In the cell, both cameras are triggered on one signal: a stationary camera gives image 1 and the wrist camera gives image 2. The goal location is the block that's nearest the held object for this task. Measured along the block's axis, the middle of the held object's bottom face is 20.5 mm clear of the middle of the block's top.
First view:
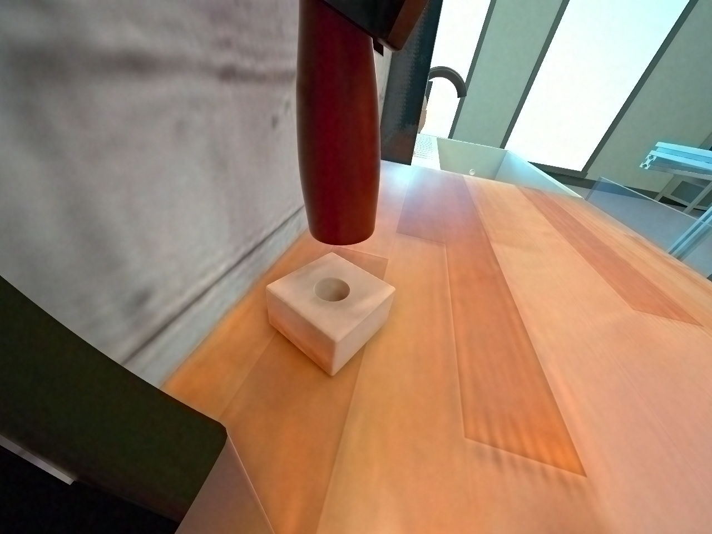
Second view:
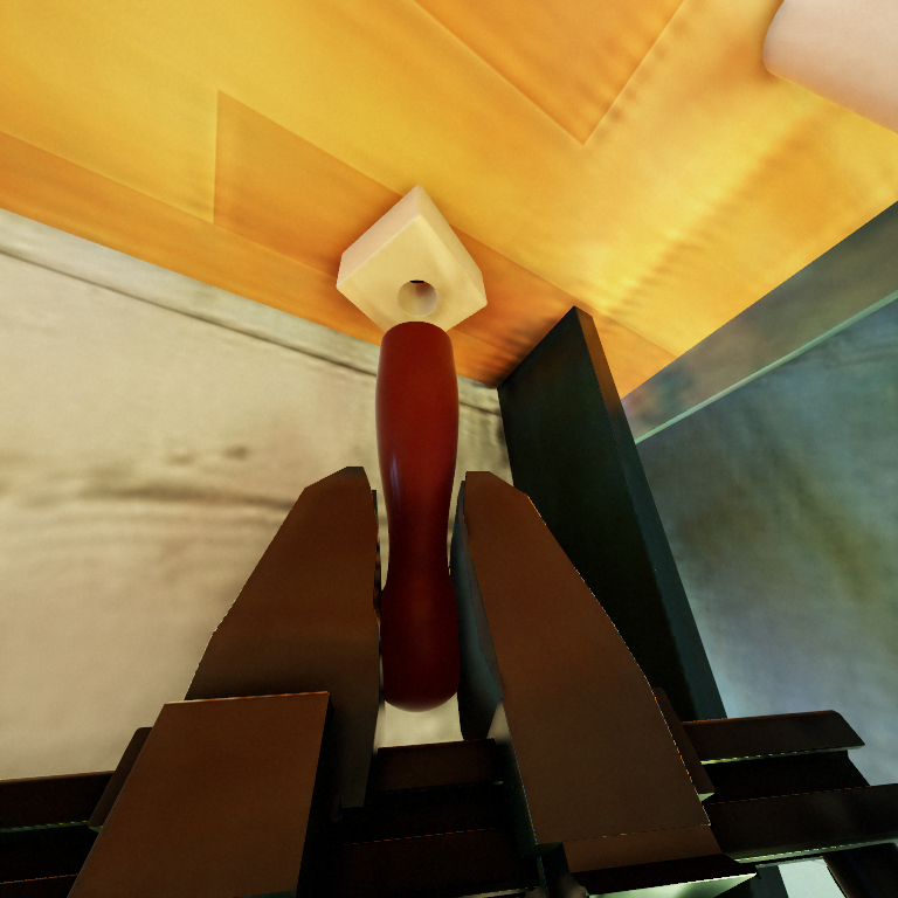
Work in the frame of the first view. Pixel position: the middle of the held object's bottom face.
[342, 229]
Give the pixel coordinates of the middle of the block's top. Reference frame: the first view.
[333, 286]
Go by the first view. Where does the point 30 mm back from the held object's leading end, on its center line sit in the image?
[337, 92]
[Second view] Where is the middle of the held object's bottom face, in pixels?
[416, 346]
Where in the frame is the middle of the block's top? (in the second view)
[414, 296]
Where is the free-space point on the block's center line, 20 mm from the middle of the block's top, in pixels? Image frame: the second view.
[414, 346]
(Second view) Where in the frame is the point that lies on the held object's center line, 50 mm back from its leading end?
[418, 563]
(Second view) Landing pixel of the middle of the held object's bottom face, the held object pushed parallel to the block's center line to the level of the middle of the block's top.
[416, 295]
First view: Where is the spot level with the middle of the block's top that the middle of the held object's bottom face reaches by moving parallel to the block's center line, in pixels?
[335, 287]
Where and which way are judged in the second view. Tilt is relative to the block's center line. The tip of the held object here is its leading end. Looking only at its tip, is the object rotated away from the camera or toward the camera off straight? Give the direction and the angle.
Toward the camera, 8°
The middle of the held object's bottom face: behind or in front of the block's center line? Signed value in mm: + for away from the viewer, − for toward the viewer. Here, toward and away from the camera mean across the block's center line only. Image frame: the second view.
-0.5
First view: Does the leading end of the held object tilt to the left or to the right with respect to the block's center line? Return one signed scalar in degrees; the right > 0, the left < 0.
8
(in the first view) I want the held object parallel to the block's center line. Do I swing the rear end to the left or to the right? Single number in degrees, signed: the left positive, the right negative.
-8
